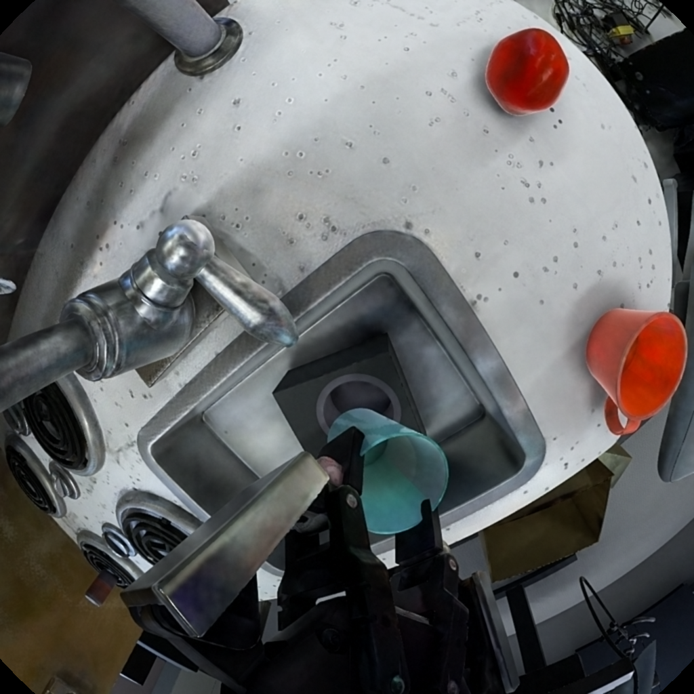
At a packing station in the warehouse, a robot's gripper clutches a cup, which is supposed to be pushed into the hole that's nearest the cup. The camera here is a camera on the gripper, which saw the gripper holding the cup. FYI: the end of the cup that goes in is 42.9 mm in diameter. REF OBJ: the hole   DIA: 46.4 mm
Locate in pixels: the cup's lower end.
[358, 438]
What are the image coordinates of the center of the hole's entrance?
[358, 413]
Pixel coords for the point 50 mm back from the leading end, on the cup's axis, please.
[387, 471]
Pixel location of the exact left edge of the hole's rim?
[322, 408]
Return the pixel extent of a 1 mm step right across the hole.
1.6
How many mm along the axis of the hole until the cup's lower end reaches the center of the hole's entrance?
18.8 mm
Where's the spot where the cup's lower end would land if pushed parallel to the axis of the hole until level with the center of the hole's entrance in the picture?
[360, 422]
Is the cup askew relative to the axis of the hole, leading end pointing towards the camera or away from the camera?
away
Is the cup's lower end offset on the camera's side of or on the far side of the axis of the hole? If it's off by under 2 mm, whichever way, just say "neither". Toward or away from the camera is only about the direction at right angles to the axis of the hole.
far side
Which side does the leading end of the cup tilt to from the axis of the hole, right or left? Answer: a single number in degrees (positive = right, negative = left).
-18
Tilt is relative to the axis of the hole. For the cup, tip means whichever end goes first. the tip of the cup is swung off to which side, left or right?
left
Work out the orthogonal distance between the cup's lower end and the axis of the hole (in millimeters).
7.0 mm
